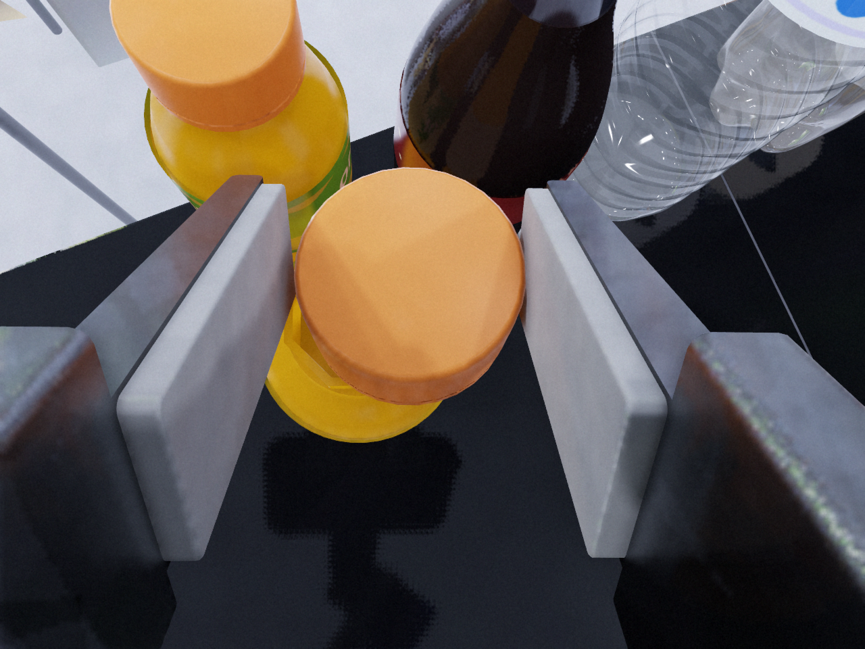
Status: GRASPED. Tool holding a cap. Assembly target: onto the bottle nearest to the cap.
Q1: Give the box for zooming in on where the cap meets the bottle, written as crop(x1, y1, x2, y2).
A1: crop(160, 180, 570, 590)
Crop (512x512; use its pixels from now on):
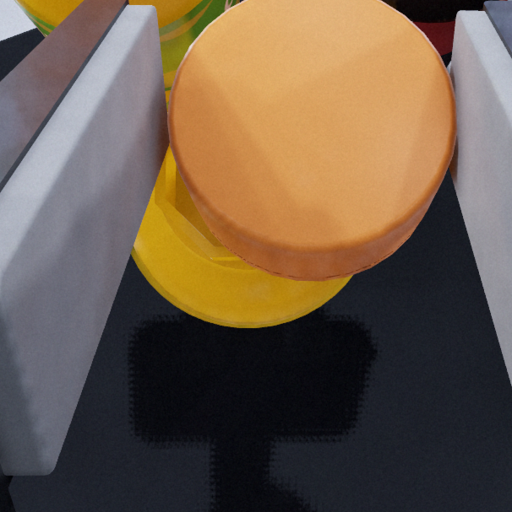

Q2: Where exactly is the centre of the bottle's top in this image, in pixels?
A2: [248, 165]

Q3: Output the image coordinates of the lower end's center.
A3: [313, 159]

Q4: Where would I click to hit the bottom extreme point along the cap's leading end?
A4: [312, 282]

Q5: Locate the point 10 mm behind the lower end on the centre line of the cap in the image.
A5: [313, 132]

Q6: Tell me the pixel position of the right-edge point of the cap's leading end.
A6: [435, 159]

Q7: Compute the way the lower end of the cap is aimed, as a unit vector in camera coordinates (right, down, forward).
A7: [-0.04, 0.29, 0.96]

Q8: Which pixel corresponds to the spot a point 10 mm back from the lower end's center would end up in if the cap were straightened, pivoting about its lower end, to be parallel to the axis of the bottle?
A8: [319, 145]

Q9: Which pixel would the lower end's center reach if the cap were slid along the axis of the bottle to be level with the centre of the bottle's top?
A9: [310, 166]

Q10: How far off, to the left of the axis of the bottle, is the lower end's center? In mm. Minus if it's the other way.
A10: -8.4

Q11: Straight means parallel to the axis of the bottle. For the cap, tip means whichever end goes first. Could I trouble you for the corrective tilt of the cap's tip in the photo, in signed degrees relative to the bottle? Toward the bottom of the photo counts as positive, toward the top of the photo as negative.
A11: -9°

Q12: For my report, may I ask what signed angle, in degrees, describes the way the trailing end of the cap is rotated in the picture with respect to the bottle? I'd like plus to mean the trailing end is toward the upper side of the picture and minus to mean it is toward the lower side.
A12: +9°

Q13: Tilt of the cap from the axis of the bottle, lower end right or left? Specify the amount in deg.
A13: 4° right

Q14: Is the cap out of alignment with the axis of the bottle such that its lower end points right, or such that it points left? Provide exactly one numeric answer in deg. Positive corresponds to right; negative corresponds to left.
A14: 4
